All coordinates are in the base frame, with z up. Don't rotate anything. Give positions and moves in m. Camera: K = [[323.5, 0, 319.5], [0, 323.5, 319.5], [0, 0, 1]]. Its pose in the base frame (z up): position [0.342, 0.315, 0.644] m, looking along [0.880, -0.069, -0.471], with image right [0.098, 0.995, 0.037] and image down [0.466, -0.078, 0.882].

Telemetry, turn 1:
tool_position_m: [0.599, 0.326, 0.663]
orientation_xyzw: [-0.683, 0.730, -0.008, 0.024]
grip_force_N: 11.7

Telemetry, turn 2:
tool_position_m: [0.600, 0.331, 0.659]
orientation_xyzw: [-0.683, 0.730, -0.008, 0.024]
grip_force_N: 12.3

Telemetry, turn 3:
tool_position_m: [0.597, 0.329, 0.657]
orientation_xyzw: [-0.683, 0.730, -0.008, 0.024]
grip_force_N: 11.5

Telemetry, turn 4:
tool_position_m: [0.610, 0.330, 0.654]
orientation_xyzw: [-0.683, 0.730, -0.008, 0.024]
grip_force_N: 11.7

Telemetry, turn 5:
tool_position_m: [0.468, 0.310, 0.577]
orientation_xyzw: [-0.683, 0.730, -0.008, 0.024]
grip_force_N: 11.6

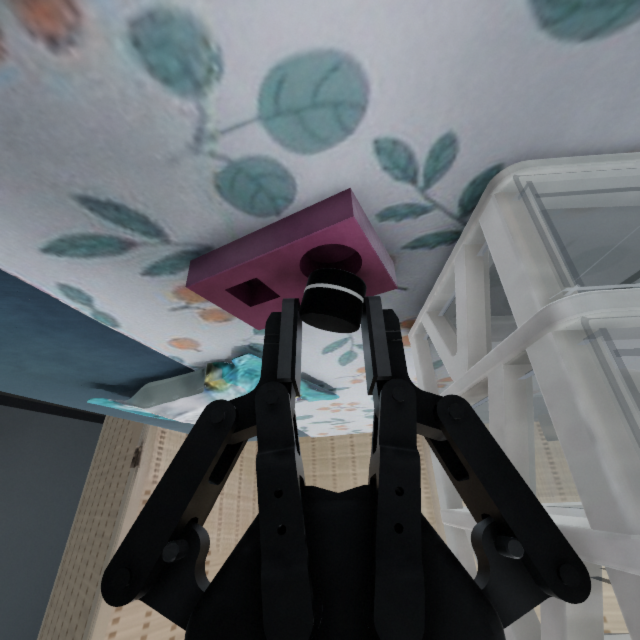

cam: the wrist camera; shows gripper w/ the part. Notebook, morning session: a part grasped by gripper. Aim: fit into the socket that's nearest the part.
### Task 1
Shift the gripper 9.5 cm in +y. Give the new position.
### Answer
[0.468, 0.405, 0.577]

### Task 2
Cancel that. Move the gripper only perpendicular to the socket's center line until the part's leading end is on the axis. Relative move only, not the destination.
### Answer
[-0.002, -0.003, 0.000]

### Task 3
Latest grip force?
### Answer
11.6 N

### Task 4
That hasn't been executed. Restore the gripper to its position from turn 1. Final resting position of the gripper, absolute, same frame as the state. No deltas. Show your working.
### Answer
Now at [0.468, 0.310, 0.577]
Move by [0.131, 0.016, 0.086]
x: 0.468 + 0.131 = 0.599
y: 0.310 + 0.016 = 0.326
z: 0.577 + 0.086 = 0.663
Final answer: [0.599, 0.326, 0.663]
